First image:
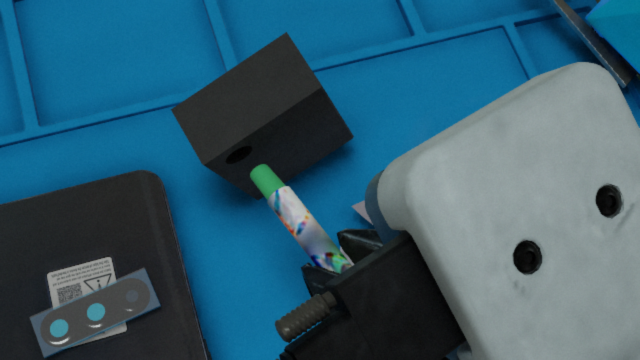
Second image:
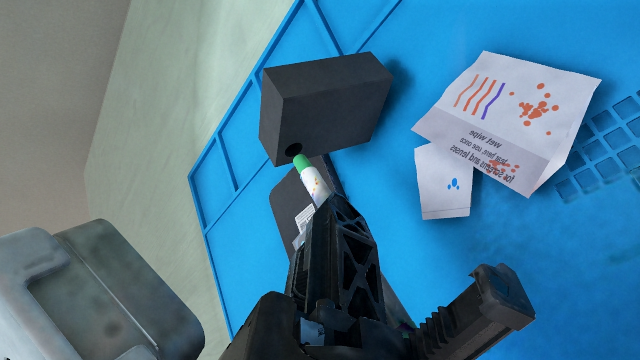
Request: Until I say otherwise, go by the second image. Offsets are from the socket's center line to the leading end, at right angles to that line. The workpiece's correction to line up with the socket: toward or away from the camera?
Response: Away
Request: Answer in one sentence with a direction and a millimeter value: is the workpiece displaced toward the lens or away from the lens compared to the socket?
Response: It is displaced 3.6 mm toward the lens.
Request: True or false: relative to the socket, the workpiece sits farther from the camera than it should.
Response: False
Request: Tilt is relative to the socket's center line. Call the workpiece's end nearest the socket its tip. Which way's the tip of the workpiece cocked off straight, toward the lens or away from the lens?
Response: Away
